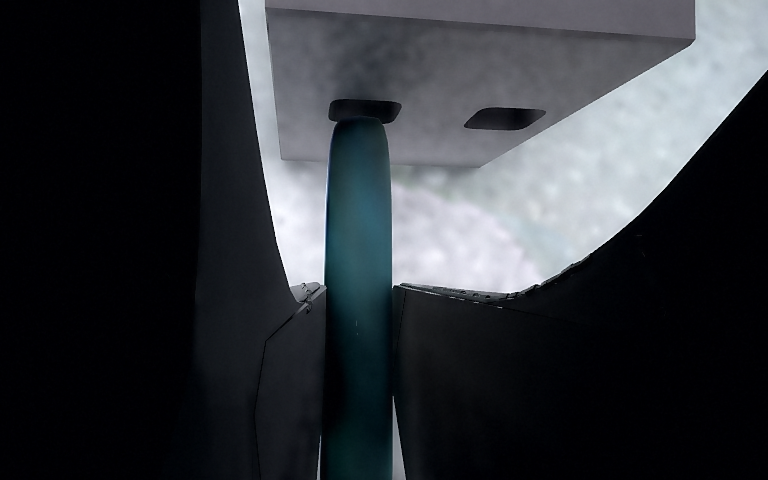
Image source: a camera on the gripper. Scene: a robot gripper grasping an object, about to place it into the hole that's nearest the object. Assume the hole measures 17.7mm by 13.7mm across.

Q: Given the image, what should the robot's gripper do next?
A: Tilt the object's tail end 10° away from the camera, pivoting on its leading end. Twist it 7° clockwise, as seen from its tail end. Shift the object 0.6 mm right and 5.9 mm toward the camera. Then push it straight in.
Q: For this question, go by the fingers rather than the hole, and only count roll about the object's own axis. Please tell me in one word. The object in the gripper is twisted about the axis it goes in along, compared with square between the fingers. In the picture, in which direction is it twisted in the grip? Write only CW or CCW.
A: CCW
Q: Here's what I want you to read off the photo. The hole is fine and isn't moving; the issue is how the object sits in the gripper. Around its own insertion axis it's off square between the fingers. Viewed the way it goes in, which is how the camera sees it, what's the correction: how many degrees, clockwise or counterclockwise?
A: 4 degrees clockwise
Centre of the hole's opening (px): [363, 112]
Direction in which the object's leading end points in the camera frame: [0.00, -0.97, 0.23]
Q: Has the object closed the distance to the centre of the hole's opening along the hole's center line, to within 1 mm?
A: Yes
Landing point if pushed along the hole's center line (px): [360, 119]
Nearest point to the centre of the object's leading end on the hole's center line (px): [363, 115]
